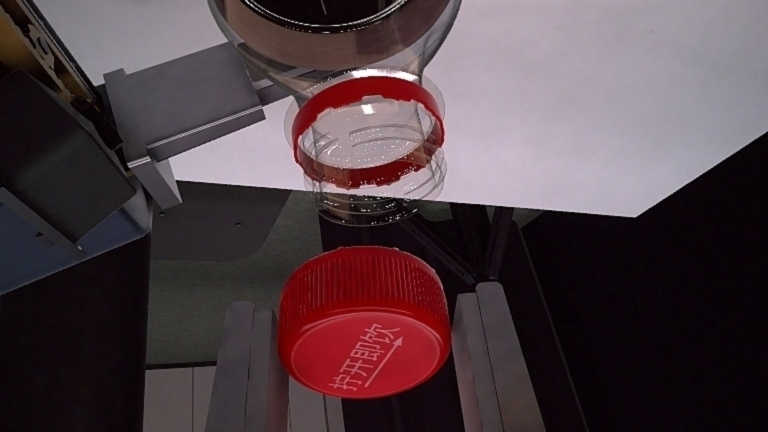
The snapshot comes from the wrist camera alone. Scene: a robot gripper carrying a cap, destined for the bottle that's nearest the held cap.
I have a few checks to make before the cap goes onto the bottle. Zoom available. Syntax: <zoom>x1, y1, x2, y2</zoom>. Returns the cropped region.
<zoom>220, 112, 540, 432</zoom>
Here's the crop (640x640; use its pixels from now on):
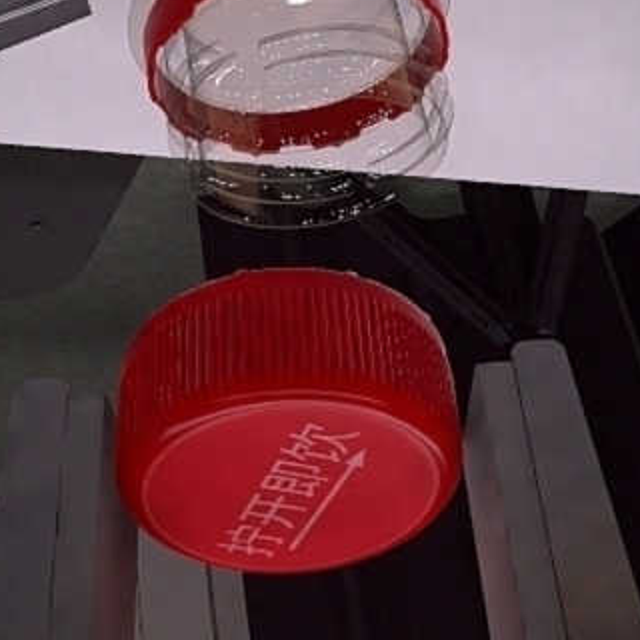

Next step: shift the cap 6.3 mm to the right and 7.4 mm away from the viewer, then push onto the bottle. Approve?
No. That move goes the wrong way. Swing the cap's back end 4° to the right and 19° away from the viewer, pivoting on its leading end. Move the cap 6.3 mm to the right and 7.4 mm toward the viewer. Then push it straight on.
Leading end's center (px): (285, 376)
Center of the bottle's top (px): (318, 166)
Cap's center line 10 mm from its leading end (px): (290, 468)
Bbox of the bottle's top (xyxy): [185, 87, 449, 230]
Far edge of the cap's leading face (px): (300, 466)
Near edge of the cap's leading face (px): (266, 264)

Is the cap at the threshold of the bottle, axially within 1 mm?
No
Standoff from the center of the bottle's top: 17.2 mm
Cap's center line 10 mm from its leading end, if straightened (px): (302, 482)
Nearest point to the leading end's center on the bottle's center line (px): (350, 334)
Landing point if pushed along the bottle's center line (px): (260, 214)
